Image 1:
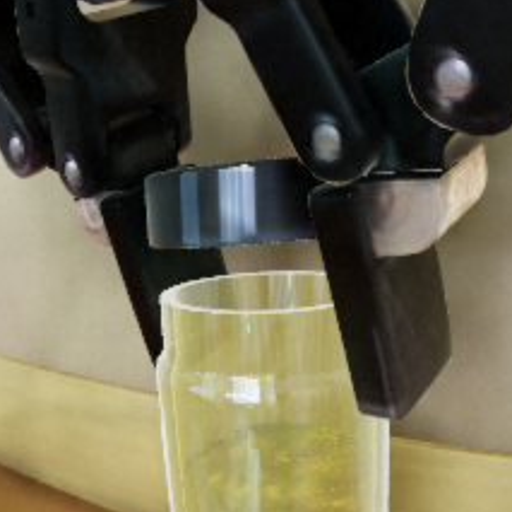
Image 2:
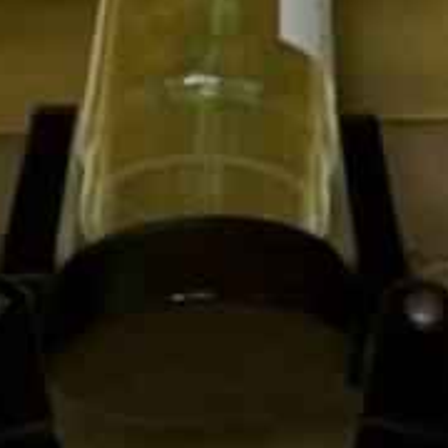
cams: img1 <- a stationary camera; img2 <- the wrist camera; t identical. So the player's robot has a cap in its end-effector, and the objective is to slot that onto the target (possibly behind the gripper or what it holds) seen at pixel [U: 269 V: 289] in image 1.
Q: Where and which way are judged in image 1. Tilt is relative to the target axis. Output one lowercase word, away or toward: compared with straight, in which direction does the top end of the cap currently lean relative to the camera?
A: away
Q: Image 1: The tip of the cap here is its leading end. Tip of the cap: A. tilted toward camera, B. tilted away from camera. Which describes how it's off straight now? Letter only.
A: A
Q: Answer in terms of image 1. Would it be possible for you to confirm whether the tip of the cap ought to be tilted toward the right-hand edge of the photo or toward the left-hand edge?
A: It ought to be tilted toward the left-hand edge.
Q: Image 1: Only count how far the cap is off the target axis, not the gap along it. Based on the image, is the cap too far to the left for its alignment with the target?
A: No
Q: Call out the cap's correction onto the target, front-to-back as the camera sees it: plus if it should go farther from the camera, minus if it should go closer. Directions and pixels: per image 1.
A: -1.8 mm
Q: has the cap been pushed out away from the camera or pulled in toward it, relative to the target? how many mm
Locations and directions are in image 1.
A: pushed out away from the camera, 1.8 mm
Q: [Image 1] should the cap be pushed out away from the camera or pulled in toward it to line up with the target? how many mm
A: pulled in toward the camera, 1.8 mm
